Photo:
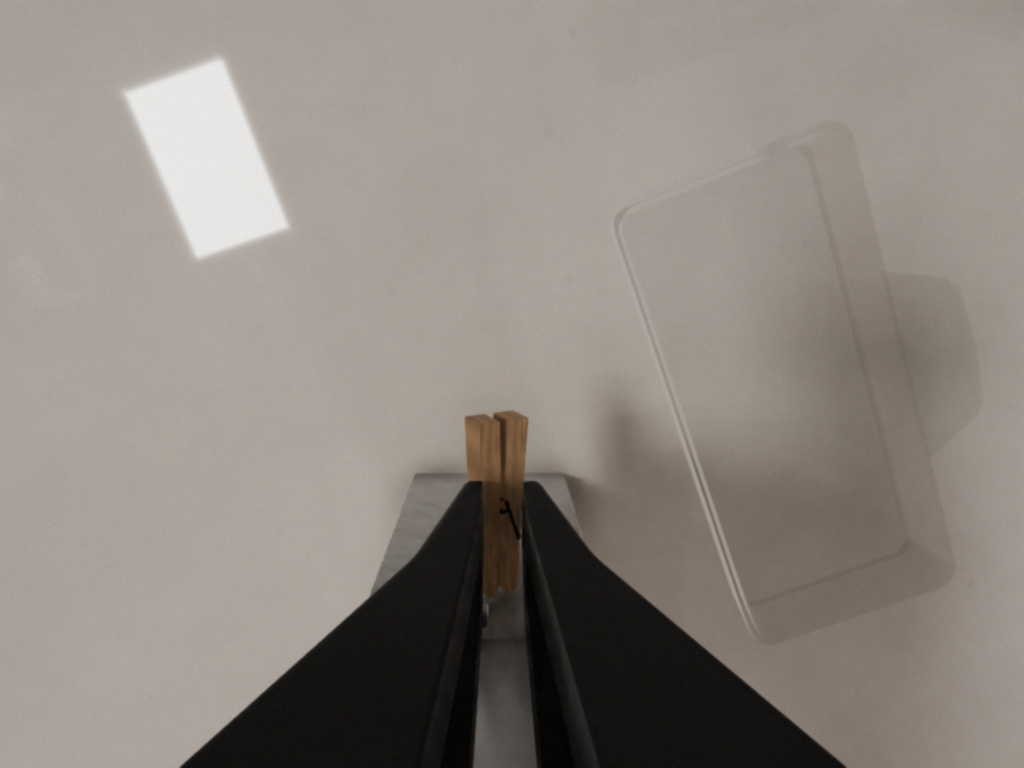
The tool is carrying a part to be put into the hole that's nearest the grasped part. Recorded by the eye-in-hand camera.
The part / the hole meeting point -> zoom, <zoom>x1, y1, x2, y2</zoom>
<zoom>390, 470, 610, 690</zoom>
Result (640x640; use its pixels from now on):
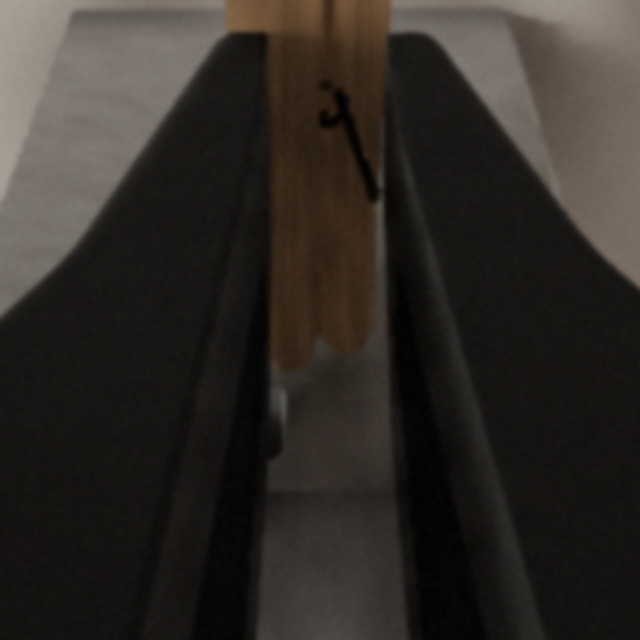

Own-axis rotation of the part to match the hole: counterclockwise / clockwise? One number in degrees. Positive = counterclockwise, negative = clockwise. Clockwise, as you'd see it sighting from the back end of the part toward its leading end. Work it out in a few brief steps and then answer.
Across its leading end, its midline runs from [252, 354] to [351, 325]
Matched to the hole, that would run from [246, 339] to [358, 340]
So it's rolled about 28° counterclockwise
=> -28

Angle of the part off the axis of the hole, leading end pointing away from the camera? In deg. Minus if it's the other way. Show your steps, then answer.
Leading end at [302, 339]
20 mm back along its center line: [307, 77]
If it were straight, that would be at [301, 78]
The difference has a component of 0.7 px away from the camera
At about 5.97 px/mm, that's 0.7 / 5.97 = 0.1 mm
Its back end leans asin(0.1 / 20) = 0° that way
=> 0

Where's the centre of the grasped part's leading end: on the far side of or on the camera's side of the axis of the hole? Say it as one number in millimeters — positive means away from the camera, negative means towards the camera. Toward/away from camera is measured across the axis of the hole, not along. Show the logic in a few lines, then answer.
Leading end at [302, 339], hole at [212, 423]
Gap along the axis ≈ 2.5 mm
Pushed straight in, it lands at [303, 370]
Its miss has a component of 49.8 px away from the camera
Scale that way ≈ 8.46 px/mm
Offset = 49.8 / 8.46 = 5.9 mm
=> 5.9

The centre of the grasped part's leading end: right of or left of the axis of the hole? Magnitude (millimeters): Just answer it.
right, 6.4 mm

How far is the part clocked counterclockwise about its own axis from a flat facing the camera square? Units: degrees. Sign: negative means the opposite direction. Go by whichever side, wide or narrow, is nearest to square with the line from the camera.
28

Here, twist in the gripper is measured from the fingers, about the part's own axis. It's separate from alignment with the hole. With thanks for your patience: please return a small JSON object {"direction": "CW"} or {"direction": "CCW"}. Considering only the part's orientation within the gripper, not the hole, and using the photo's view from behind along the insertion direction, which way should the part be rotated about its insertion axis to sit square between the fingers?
{"direction": "CW"}

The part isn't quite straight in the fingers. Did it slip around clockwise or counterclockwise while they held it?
It slipped around counterclockwise, 28 degrees.
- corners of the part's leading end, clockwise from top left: [232, 331], [330, 304], [373, 347], [272, 377]
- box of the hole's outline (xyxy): [136, 388, 285, 460]
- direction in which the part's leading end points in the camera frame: [-0.02, 0.98, 0.21]
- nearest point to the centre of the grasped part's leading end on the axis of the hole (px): [211, 391]
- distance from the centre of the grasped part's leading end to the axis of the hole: 8.7 mm
